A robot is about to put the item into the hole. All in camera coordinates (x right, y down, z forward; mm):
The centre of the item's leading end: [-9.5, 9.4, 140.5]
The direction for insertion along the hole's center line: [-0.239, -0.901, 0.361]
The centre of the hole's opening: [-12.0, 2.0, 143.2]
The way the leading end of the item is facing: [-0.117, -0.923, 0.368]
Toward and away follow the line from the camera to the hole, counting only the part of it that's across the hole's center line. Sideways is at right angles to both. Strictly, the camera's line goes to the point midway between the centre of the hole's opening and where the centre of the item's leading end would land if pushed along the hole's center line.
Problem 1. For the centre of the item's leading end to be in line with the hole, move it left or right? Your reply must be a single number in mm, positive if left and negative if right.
1
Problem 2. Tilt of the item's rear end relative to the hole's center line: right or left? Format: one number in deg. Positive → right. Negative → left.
-7
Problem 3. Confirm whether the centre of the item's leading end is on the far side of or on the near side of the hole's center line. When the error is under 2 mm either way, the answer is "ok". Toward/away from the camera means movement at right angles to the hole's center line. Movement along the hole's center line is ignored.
ok
